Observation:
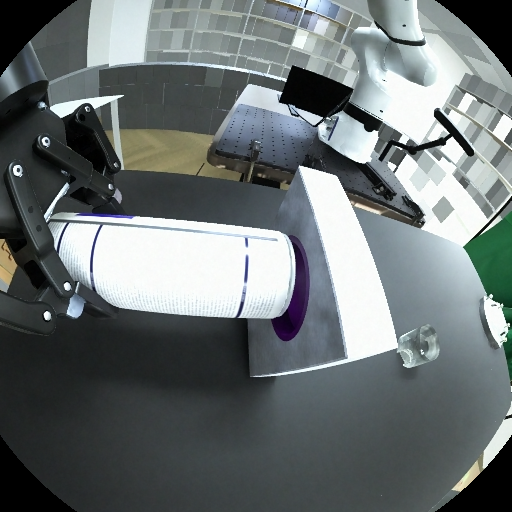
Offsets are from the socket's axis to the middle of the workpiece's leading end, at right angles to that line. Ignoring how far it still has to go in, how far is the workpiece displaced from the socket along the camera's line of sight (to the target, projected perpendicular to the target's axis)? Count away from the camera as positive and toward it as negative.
+5.5 mm
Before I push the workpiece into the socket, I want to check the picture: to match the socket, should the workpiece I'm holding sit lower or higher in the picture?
lower
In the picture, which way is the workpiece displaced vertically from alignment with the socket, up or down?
Up
